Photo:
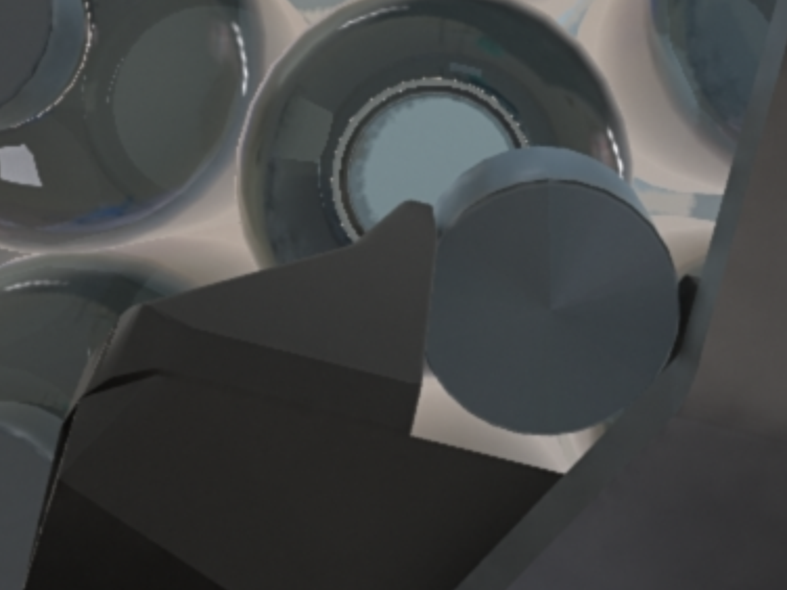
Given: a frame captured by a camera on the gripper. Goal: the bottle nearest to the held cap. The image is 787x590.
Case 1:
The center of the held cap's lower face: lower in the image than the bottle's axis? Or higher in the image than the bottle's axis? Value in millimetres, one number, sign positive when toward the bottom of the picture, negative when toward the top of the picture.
+10
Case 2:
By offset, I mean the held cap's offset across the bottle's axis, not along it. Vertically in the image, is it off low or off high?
Low
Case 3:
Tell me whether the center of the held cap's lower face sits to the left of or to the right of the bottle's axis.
Right
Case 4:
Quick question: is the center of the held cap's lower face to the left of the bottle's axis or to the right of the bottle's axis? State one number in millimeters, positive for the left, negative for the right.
-12
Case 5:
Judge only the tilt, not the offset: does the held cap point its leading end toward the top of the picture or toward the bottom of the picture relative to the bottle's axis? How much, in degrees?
Up, 13°
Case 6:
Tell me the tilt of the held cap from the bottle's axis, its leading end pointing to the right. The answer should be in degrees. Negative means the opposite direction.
-1
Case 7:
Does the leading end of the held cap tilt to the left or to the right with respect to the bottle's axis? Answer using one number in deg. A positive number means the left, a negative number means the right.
+1
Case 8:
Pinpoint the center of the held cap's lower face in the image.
(538, 265)
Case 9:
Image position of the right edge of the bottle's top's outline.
(533, 178)
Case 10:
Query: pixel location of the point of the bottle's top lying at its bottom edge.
(431, 281)
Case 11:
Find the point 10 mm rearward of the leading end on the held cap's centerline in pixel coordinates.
(544, 291)
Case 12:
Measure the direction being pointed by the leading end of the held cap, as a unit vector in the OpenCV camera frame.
[-0.10, -0.13, 0.99]
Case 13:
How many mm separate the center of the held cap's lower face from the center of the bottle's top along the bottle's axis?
Hard to tell from nearly end-on: about 0 to 18 mm. A side view would help.
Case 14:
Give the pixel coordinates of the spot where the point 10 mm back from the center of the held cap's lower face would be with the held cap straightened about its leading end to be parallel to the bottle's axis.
(543, 270)
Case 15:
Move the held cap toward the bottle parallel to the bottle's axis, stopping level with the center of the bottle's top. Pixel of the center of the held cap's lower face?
(533, 260)
